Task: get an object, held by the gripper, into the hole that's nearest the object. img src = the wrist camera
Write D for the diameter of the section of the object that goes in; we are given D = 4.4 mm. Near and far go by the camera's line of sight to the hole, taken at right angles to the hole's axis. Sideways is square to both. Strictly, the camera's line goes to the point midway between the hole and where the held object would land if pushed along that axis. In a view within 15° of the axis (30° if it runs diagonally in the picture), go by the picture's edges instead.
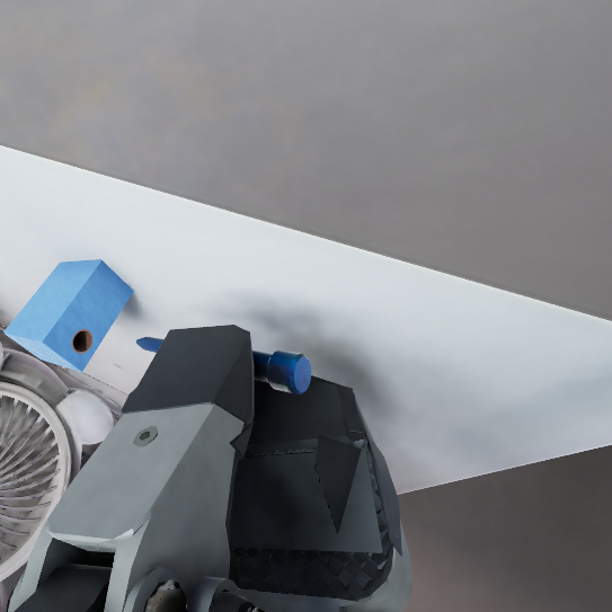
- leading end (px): (138, 341)
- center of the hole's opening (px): (82, 341)
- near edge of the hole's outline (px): (73, 339)
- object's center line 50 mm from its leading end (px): (278, 369)
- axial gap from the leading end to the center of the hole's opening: 28.9 mm
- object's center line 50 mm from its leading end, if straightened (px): (278, 366)
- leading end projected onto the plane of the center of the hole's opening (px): (88, 333)
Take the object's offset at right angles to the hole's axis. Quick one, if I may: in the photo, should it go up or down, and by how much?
Down, 3.1 mm
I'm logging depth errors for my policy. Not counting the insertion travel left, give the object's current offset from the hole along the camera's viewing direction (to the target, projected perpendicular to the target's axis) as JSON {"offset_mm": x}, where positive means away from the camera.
{"offset_mm": 1.5}
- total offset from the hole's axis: 3.5 mm
